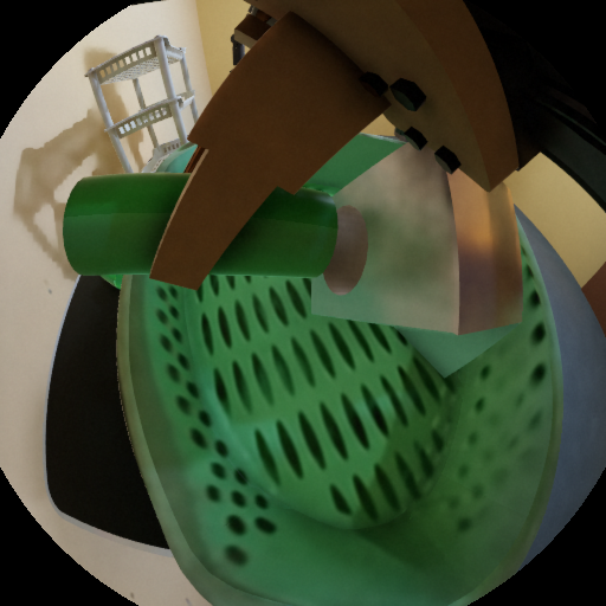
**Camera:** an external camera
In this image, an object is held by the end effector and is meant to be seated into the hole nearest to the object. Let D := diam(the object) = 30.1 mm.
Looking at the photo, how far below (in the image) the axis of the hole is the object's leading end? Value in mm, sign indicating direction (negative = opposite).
-4.3

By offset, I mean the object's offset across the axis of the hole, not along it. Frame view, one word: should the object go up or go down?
down

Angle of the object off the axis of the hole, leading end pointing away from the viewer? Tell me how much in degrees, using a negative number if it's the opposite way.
3

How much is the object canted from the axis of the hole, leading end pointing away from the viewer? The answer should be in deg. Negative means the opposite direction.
3

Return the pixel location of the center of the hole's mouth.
(340, 249)

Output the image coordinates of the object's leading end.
(314, 234)

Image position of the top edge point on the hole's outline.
(346, 205)

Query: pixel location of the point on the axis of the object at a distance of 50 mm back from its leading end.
(160, 223)

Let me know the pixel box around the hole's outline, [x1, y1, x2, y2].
[321, 205, 368, 295]

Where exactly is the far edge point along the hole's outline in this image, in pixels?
(321, 246)

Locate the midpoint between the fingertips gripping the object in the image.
(181, 233)

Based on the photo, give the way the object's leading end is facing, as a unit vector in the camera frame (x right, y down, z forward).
[0.91, 0.00, 0.41]

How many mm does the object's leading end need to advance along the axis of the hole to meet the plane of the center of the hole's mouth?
11.0 mm

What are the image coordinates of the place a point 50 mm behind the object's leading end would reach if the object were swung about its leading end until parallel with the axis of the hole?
(162, 225)

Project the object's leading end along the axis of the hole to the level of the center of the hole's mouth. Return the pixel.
(341, 238)
